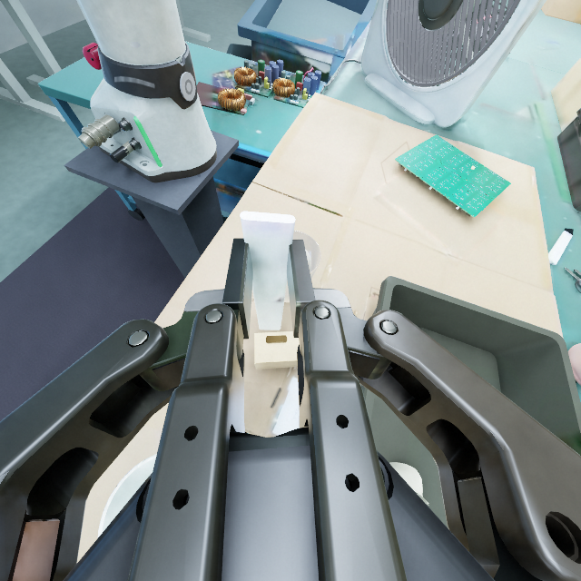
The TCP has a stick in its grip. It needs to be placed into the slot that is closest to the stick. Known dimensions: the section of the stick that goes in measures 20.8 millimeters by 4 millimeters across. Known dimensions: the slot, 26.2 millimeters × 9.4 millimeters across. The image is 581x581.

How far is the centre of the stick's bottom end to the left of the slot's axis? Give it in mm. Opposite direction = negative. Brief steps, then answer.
Leading end at (269, 328), slot at (276, 339)
Gap along the axis ≈ 61.4 mm
Pushed straight in, it lands at (268, 342)
Its miss has a component of 7.6 px to the left
Scale that way ≈ 0.83 px/mm
Offset = 7.6 / 0.83 = 9.2 mm
=> 9.2

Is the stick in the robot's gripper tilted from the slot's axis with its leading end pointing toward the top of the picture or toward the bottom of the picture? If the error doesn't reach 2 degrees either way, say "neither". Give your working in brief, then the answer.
Leading end at (269, 328)
50 mm back along its center line: (270, 310)
If it were straight, that would be at (271, 309)
The difference has a component of 0.9 px toward the bottom of the picture
At about 1.23 px/mm, that's 0.9 / 1.23 = 0.7 mm
Its top leans asin(0.7 / 50) = 1° that way, so its leading end points toward the top of the picture
=> neither

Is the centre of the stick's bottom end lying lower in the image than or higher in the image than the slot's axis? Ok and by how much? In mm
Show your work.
Leading end at (269, 328), slot at (276, 339)
Gap along the axis ≈ 61.4 mm
Pushed straight in, it lands at (268, 342)
Its miss has a component of 3.5 px toward the bottom of the picture
Scale that way ≈ 0.83 px/mm
Offset = 3.5 / 0.83 = 4.2 mm
=> lower, 4.2 mm
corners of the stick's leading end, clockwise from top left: (259, 326), (280, 326), (280, 330), (259, 330)
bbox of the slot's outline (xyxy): [265, 335, 287, 343]
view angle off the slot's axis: 14 degrees
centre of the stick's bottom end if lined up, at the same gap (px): (279, 324)
